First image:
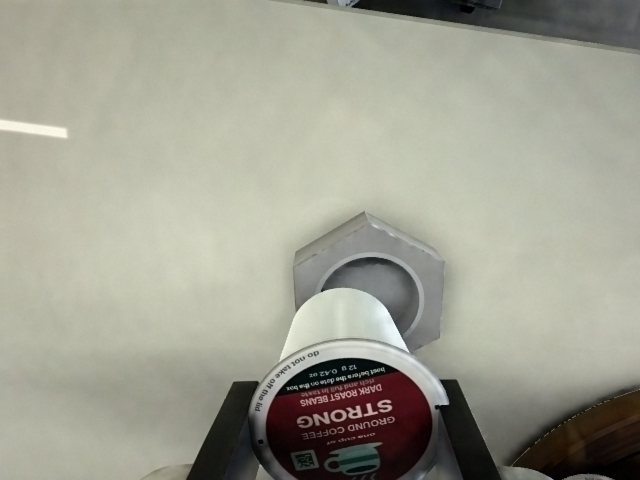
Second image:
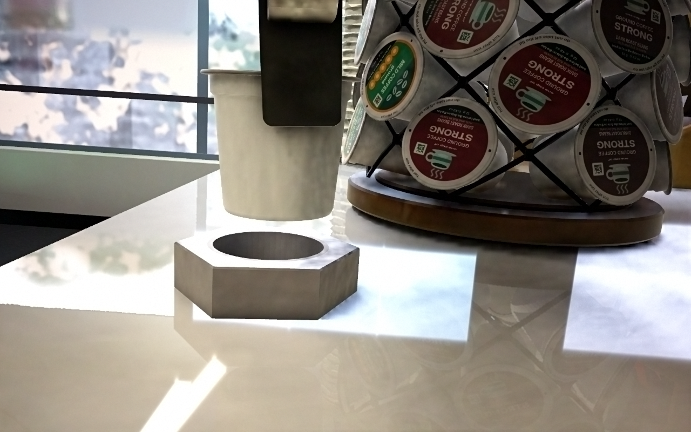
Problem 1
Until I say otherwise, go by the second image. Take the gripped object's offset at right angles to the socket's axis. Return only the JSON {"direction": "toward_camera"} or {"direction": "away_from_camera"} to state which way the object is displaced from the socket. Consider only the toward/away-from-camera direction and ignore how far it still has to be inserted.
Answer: {"direction": "toward_camera"}
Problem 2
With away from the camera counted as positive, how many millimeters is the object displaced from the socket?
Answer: -11.2 mm
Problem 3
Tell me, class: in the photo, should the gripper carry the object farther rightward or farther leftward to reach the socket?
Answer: It should carry it farther leftward.
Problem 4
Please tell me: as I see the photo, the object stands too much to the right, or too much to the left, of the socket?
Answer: Too much to the right
